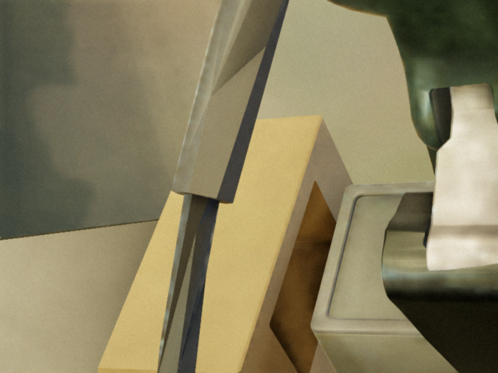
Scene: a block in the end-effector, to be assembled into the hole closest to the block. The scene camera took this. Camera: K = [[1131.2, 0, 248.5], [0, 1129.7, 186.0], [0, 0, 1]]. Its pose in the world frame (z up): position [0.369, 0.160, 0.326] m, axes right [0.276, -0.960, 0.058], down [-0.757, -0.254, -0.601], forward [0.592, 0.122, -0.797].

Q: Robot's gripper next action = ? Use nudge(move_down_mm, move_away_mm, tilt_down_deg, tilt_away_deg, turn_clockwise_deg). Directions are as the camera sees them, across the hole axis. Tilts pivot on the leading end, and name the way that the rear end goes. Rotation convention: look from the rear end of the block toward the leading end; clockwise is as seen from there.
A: nudge(-0.3, -0.4, 0, -2, 2)
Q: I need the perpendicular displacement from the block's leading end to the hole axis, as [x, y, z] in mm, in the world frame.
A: [0.0, 0.2, 0.5]
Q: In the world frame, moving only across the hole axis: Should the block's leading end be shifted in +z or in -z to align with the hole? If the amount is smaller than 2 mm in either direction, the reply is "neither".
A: neither
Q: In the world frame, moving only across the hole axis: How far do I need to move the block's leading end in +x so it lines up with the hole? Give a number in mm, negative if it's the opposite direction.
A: 0.0
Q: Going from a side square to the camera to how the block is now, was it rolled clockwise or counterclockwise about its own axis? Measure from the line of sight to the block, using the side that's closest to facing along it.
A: clockwise
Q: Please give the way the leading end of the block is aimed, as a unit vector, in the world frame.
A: [-0.02, 0.91, -0.41]
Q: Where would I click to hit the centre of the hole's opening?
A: [310, 280]
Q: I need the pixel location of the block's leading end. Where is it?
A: [342, 281]
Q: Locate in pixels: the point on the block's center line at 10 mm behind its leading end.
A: [376, 281]
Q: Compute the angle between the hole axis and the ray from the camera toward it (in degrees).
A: 66.1 degrees
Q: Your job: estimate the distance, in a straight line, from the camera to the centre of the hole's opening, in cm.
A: 31.8 cm
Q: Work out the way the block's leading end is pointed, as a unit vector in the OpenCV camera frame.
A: [-0.90, 0.04, 0.43]
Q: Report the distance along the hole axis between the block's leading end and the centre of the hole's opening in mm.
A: 9.4 mm
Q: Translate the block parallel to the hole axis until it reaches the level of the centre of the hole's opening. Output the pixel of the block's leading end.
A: [311, 282]
